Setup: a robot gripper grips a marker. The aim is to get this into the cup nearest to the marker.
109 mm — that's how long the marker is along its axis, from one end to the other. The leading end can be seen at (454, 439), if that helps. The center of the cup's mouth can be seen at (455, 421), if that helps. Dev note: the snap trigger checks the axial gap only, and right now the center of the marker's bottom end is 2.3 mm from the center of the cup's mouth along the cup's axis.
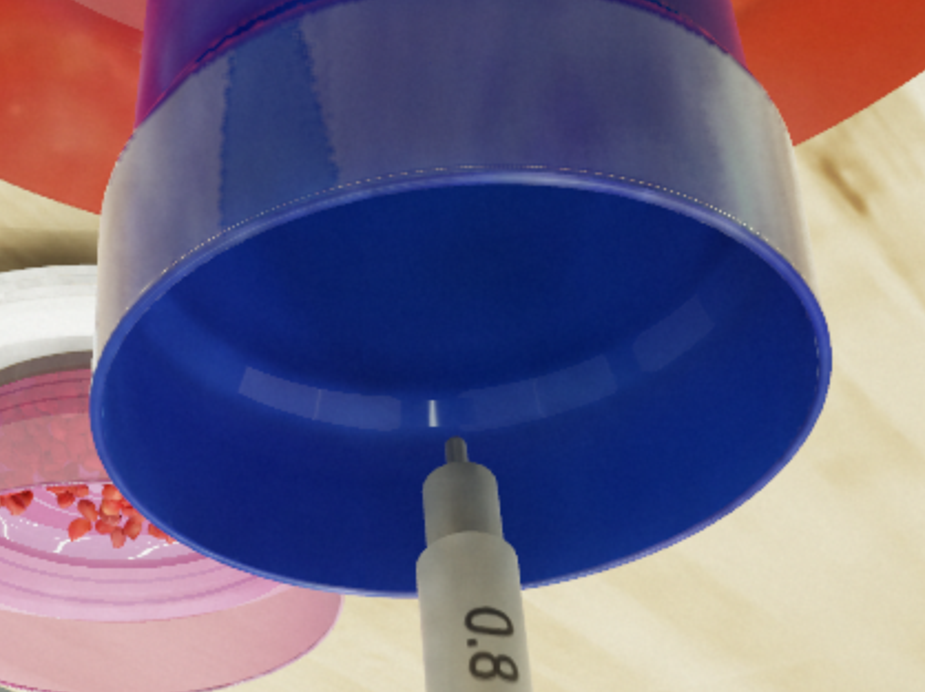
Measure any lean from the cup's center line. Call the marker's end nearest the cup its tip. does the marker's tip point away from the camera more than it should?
yes

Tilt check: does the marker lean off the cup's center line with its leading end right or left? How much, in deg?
left, 1 degree

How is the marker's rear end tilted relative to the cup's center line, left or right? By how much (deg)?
right, 1 degree
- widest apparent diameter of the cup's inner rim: 720 px
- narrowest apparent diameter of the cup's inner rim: 399 px
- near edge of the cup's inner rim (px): (440, 184)
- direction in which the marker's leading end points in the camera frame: [-0.01, -0.81, 0.59]
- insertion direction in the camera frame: [-0.02, -0.92, 0.38]
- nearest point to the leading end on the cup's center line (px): (456, 437)
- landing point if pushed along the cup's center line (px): (453, 422)
